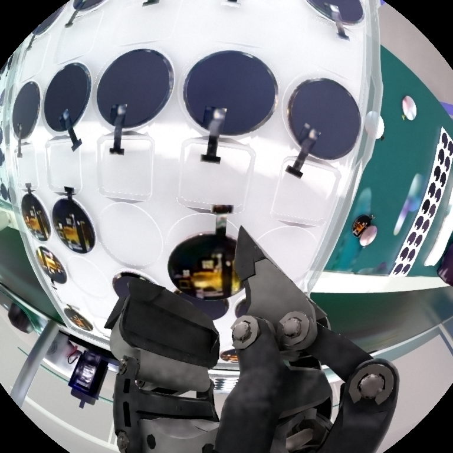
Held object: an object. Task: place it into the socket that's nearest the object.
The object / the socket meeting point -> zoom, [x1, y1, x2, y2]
[130, 180, 280, 330]
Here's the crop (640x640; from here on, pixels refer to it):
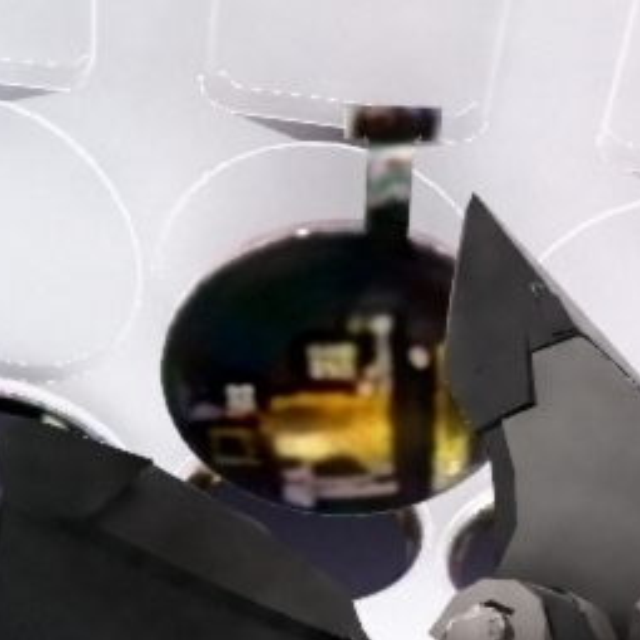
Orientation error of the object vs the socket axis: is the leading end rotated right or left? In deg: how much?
left, 4°
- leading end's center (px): (344, 378)
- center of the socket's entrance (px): (319, 305)
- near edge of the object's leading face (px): (369, 217)
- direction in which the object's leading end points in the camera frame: [-0.07, -0.44, 0.89]
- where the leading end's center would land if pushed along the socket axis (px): (352, 306)
